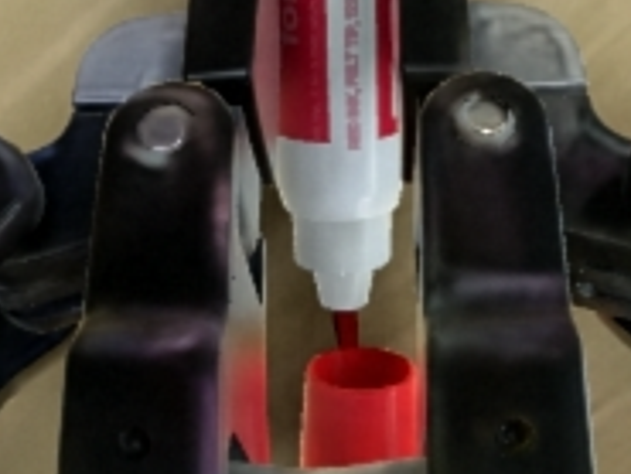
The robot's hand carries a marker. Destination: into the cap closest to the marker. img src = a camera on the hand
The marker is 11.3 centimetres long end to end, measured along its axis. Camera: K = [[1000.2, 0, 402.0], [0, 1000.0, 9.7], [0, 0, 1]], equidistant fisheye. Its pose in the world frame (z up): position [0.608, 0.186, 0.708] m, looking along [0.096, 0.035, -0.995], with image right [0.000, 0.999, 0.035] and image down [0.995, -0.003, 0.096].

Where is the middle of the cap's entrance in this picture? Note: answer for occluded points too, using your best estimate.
(361, 368)
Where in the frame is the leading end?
(347, 345)
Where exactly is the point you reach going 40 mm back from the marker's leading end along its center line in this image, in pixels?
(338, 60)
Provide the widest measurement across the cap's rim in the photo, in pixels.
98 px
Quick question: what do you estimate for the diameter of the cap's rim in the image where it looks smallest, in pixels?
42 px
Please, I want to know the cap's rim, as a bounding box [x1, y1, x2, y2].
[312, 349, 410, 390]
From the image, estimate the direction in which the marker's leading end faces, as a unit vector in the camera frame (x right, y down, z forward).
[0.02, 0.99, 0.12]
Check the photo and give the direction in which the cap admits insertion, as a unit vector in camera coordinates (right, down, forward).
[0.00, 1.00, 0.10]
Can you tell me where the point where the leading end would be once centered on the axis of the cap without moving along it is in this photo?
(360, 339)
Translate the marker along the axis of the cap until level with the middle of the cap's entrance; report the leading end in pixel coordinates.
(347, 375)
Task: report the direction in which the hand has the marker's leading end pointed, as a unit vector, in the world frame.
[1.00, 0.02, -0.02]
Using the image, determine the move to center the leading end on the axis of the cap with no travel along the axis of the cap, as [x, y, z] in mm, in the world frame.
[0.0, 1.9, -2.1]
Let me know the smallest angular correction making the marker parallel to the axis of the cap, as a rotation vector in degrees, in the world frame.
[0, -1, -1]
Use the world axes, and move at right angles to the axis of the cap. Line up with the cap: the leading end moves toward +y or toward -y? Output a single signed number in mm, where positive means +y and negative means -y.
2
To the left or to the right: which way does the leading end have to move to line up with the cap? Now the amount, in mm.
Right, 2 mm
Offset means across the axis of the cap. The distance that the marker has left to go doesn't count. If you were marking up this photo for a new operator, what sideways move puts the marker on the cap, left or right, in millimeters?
Right, 2 mm
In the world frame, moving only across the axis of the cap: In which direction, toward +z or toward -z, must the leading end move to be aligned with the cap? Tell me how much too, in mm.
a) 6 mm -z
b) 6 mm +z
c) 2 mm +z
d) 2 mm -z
d
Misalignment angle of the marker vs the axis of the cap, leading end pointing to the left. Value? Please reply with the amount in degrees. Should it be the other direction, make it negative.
-1
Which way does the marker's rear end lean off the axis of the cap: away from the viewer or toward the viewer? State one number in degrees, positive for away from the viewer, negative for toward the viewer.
-1
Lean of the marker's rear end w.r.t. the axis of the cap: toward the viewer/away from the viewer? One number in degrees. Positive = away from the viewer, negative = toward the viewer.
-1
